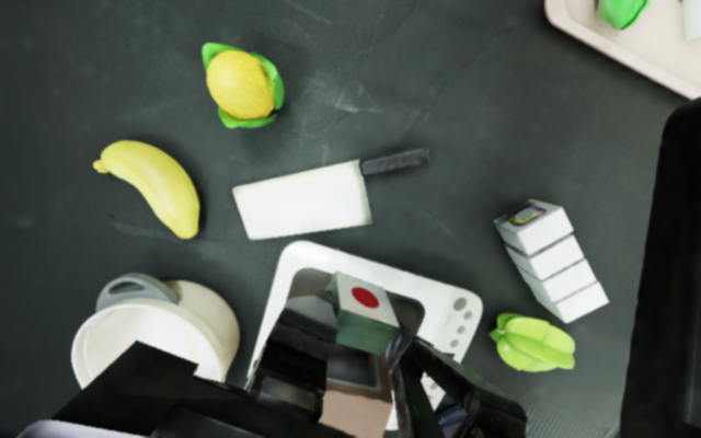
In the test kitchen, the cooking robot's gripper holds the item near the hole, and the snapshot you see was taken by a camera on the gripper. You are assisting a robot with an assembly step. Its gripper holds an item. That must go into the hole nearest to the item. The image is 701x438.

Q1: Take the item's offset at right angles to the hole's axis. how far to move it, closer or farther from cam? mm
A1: farther, 9.1 mm
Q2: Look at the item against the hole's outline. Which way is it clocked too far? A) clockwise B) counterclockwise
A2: B
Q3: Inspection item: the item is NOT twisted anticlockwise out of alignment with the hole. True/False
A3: False
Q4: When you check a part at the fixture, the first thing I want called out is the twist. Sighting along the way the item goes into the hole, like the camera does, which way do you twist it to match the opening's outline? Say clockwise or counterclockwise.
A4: clockwise
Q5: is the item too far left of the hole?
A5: yes
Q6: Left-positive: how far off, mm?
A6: 4.5 mm
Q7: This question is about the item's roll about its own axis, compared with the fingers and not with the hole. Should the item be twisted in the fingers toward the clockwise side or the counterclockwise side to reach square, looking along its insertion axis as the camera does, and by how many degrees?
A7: the clockwise side, 9 degrees
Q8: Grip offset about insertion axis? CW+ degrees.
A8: -9°
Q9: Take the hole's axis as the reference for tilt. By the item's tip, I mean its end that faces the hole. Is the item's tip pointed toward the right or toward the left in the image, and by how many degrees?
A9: Toward the left, 13°
